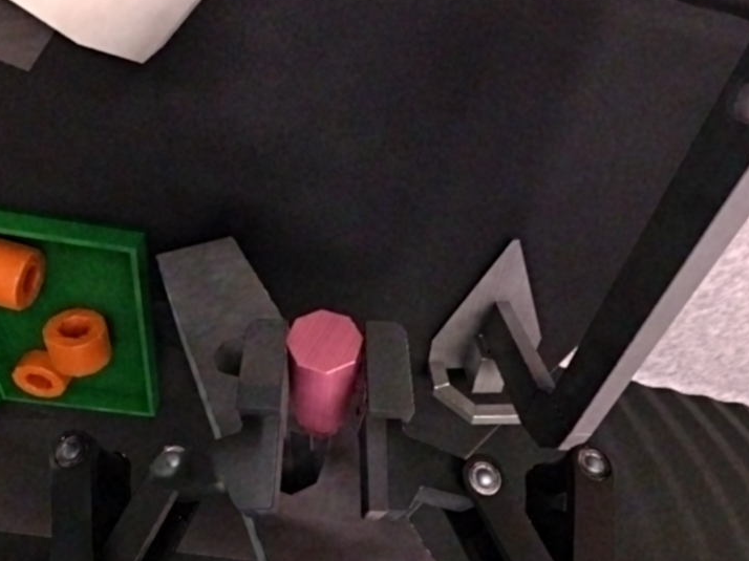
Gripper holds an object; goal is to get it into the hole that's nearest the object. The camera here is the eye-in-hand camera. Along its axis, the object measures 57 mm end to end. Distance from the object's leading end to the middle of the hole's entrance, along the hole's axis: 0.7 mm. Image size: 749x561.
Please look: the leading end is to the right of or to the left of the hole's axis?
right
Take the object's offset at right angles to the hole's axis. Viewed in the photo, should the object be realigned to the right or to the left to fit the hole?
Left
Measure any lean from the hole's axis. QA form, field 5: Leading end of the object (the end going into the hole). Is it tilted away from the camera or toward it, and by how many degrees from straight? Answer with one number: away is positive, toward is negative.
9°
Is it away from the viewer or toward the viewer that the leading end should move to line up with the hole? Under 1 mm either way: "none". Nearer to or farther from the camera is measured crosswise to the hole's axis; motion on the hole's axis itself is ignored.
toward
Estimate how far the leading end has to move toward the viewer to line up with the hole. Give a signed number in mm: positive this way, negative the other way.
+2
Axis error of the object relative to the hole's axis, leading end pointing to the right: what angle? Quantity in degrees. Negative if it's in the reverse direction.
0
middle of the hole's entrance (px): x=290, y=460
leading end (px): x=320, y=453
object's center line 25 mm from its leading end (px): x=321, y=414
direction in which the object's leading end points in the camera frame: [0.01, 0.63, 0.78]
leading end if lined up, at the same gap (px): x=290, y=459
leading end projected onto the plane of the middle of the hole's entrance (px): x=320, y=454
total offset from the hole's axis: 9 mm
